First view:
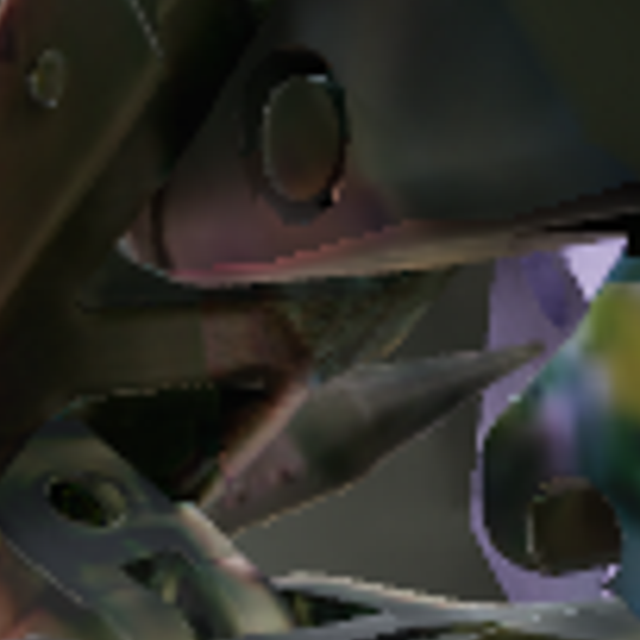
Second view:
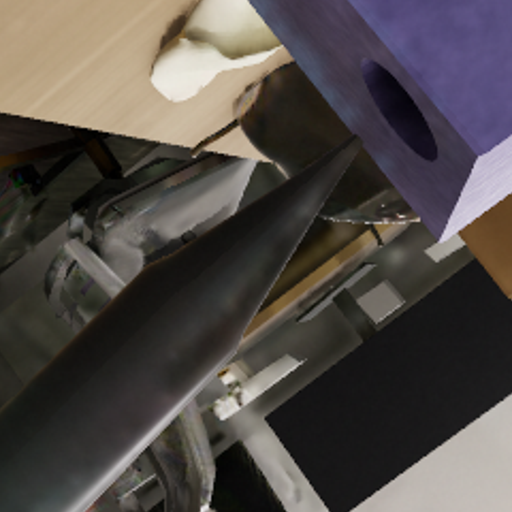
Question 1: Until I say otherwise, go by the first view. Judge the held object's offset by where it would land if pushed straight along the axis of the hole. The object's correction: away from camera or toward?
Away from the camera.
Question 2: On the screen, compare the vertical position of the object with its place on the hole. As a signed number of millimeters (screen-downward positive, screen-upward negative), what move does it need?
-5.8 mm
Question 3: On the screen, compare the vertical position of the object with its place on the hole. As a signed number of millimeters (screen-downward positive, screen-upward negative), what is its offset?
+5.8 mm
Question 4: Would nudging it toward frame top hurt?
No
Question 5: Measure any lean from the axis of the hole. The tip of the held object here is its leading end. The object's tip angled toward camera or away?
away
